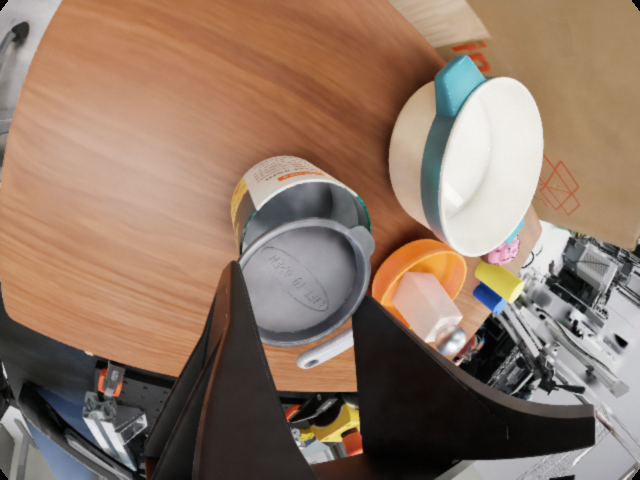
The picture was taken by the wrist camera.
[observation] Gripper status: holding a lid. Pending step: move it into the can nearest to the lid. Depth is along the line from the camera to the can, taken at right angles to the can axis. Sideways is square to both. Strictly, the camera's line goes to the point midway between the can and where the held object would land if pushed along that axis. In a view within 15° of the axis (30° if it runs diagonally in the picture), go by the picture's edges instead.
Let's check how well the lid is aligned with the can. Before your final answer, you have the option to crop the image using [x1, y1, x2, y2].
[140, 90, 460, 410]
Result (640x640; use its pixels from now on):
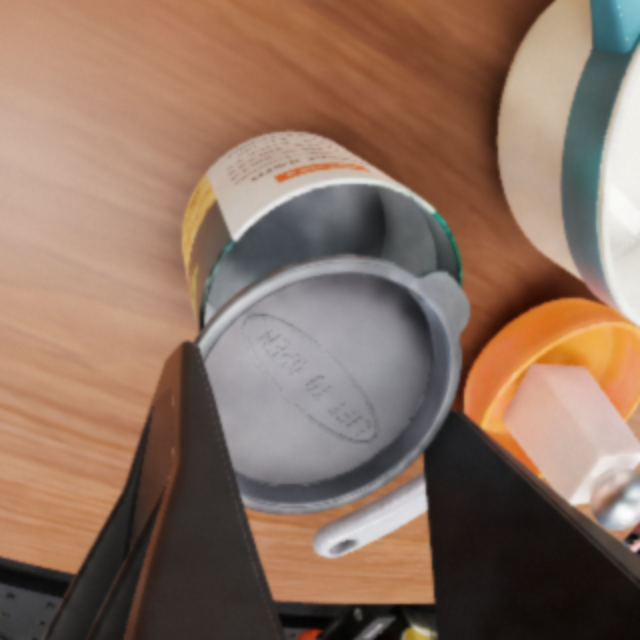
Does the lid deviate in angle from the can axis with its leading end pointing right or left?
left
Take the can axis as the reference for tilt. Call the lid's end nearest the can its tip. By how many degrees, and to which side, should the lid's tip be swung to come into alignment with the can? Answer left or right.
2 degrees, right
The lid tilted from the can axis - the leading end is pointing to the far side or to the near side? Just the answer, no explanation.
far side
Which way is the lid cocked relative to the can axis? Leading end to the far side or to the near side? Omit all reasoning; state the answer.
far side
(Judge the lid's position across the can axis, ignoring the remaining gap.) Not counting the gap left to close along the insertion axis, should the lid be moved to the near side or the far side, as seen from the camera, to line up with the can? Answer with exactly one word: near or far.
near
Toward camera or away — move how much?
9 mm toward the camera.
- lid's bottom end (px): (317, 384)
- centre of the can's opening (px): (340, 317)
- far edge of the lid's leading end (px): (368, 460)
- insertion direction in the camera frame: [-0.36, -0.44, 0.82]
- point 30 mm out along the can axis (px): (394, 395)
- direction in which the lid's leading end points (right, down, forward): [-0.38, -0.39, 0.84]
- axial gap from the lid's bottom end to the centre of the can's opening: 5 mm
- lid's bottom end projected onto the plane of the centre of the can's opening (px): (310, 371)
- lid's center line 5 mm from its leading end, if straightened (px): (324, 397)
